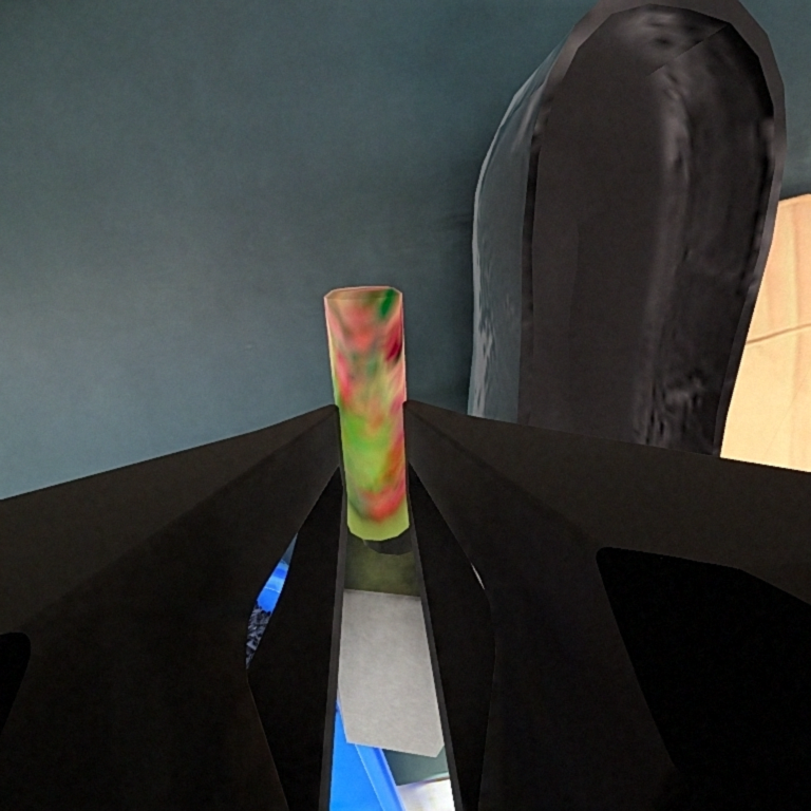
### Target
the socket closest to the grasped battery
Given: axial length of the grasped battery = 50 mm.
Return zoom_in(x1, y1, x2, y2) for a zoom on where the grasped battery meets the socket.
zoom_in(190, 330, 500, 640)
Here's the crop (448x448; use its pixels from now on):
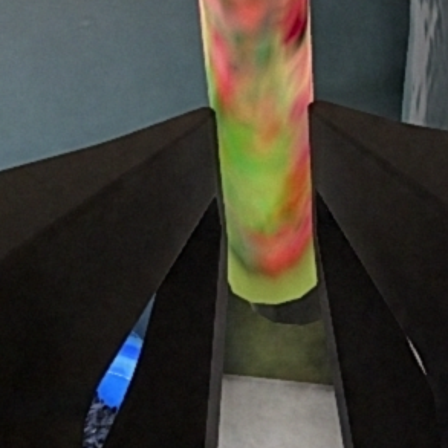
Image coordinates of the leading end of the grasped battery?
[274, 279]
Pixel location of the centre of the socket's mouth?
[298, 287]
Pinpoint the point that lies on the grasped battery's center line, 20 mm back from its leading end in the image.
[265, 160]
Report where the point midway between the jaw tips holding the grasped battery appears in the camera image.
[265, 145]
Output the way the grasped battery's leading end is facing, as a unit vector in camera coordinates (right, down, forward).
[0.04, 0.94, 0.35]
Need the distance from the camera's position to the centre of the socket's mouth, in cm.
10.0 cm
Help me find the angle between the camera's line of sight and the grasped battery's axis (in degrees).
54
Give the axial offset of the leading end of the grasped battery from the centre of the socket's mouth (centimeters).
0.3
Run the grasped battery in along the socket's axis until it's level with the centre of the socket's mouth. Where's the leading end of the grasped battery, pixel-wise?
[275, 297]
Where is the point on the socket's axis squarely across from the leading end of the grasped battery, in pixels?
[297, 270]
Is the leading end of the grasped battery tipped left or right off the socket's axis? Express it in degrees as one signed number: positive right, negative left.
0
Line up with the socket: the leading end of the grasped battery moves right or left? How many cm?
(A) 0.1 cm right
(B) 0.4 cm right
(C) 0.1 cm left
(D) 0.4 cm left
B
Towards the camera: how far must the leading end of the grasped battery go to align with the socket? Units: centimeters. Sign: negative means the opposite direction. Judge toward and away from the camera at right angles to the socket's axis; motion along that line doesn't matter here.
-0.2
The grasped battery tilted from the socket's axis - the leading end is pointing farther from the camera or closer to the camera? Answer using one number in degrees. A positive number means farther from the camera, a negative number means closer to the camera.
-3
